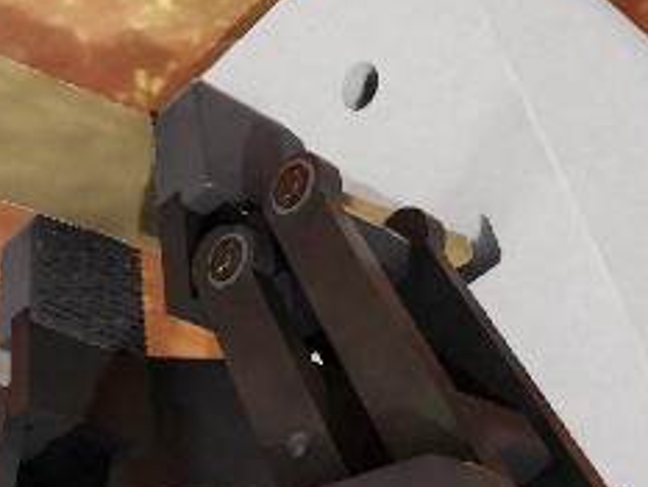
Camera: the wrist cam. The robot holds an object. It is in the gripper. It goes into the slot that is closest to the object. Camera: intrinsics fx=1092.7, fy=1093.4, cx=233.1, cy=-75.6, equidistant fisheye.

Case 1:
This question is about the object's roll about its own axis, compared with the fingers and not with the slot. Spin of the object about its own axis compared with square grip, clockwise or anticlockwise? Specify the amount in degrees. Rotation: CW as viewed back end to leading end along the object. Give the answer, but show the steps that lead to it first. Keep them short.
Across its leading end, its midline runs from [415, 263] to [420, 287]
Square in the fingers, that would run from [414, 264] to [422, 286]
So it's rolled about 10° clockwise
=> clockwise, 10 deg

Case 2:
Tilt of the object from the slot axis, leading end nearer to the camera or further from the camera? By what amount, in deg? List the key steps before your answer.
If it were straight, the object would be seen about 41° from end-on
It's seen about 41° from end-on
Its back end leans 41 - 41 = 0°
=> 0 deg

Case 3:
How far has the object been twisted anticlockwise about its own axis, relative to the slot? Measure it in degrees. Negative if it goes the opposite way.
-9

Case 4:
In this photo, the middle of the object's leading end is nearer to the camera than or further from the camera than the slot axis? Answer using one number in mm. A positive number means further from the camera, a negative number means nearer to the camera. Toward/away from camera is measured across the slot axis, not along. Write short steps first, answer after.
Leading end at [418, 275], slot at [431, 280]
Gap along the axis ≈ 1.4 mm
Pushed straight in, it lands at [423, 276]
Its miss has a component of 8.4 px further from the camera
Scale that way ≈ 4.71 px/mm
Offset = 8.4 / 4.71 = 1.8 mm
=> +1.8

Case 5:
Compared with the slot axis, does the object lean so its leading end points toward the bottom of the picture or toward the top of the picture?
down
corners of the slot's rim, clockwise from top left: [364, 298], [484, 209], [505, 259], [379, 346]
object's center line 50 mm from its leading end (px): [175, 196]
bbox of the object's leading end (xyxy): [365, 237, 474, 309]
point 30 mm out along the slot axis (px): [295, 250]
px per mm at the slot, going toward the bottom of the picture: 6.2
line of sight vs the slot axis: 41 deg
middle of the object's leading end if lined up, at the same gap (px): [425, 279]
